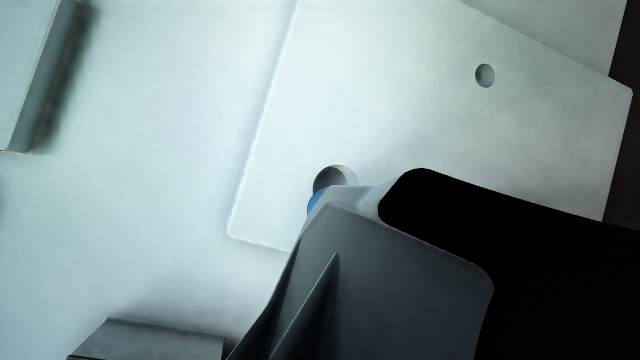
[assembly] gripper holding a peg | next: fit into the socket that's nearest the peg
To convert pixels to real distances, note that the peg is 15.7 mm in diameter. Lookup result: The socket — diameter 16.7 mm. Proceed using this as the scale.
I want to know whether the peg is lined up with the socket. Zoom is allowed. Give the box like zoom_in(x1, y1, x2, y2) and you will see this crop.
zoom_in(230, 140, 380, 290)
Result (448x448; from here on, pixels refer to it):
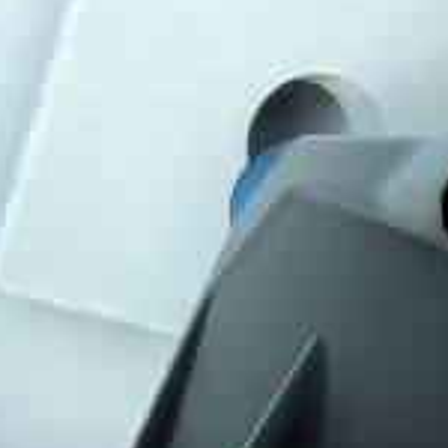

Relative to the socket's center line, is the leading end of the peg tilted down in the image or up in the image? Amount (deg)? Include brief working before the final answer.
Leading end at [298, 209]
10 mm back along its center line: [322, 225]
If it were straight, that would be at [323, 221]
The difference has a component of 4.0 px down in the image
At about 10.01 px/mm, that's 4.0 / 10.01 = 0.4 mm
Its rear end leans asin(0.4 / 10) = 2° that way, so its leading end points up in the image
Answer: up, 2 degrees

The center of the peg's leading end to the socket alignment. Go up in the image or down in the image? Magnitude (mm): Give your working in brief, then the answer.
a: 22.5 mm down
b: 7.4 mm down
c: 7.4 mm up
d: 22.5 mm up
Leading end at [298, 209], socket at [320, 147]
Gap along the axis ≈ 1.2 mm
Pushed straight in, it lands at [295, 208]
Its miss has a component of 65.0 px down in the image
Scale that way ≈ 8.83 px/mm
Offset = 65.0 / 8.83 = 7.4 mm
Answer: c

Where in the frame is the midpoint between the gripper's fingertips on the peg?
[364, 217]

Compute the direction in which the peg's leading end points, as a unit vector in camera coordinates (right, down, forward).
[-0.21, -0.05, 0.98]
